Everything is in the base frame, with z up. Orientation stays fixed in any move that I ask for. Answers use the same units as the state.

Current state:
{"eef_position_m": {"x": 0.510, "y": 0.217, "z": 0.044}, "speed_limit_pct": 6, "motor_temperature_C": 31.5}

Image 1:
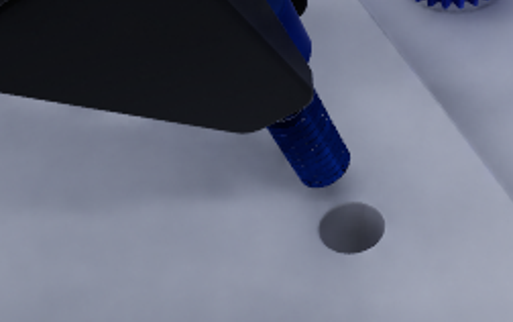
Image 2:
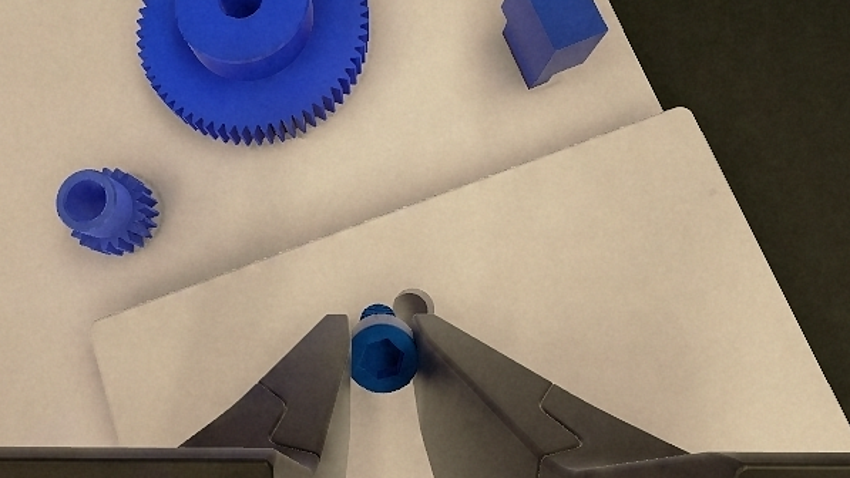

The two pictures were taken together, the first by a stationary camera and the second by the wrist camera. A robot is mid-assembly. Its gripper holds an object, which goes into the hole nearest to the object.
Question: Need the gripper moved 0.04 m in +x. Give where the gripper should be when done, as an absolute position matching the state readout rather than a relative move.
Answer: {"x": 0.550, "y": 0.217, "z": 0.044}
